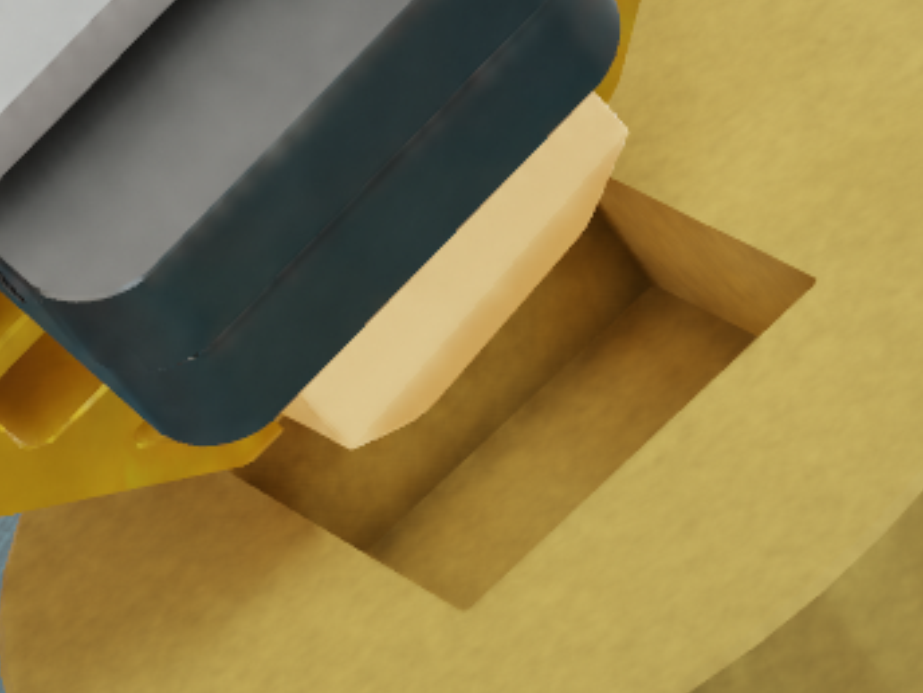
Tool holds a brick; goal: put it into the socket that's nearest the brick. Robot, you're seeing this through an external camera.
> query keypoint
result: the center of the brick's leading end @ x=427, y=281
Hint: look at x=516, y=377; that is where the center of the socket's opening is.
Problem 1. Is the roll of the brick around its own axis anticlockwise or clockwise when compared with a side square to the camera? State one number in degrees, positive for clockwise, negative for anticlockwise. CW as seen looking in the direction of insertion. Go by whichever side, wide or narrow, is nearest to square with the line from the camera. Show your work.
Across its lower end, its midline runs from x=311, y=414 to x=542, y=149
Square to the camera, that would run from x=298, y=403 to x=557, y=159
So it's rolled about 11° anticlockwise
Answer: -11

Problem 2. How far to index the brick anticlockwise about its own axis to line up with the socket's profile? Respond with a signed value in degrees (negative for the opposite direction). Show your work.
Across its lower end, its midline runs from x=311, y=414 to x=542, y=149
Matched to the socket, that would run from x=311, y=413 to x=543, y=149
So it's rolled about 0°
Answer: 0

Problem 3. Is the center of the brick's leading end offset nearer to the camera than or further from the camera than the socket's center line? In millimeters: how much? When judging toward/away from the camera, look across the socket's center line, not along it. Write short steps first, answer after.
Lower end at x=427, y=281, socket at x=516, y=377
Gap along the axis ≈ 5.5 mm
Pushed straight in, it lands at x=462, y=330
Its miss has a component of 68.8 px further from the camera
Scale that way ≈ 6.88 px/mm
Offset = 68.8 / 6.88 = 10.0 mm
Answer: Further, 10.0 mm

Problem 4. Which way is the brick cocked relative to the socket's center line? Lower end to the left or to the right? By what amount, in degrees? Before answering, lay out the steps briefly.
Lower end at x=427, y=281
10 mm back along its center line: x=350, y=199
If it were straight, that would be at x=363, y=190
The difference has a component of 16.2 px to the left
At about 13.05 px/mm, that's 16.2 / 13.05 = 1.2 mm
Its top leans asin(1.2 / 10) = 7° that way, so its lower end points to the right
Answer: Right, 7°
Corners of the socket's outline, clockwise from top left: x=225, y=470, x=565, y=155, x=820, y=279, x=464, y=613
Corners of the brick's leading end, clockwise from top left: x=456, y=111, x=631, y=188, x=397, y=459, x=229, y=371
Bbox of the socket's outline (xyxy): [225, 155, 820, 613]
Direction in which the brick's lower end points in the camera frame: [0.63, 0.63, 0.45]
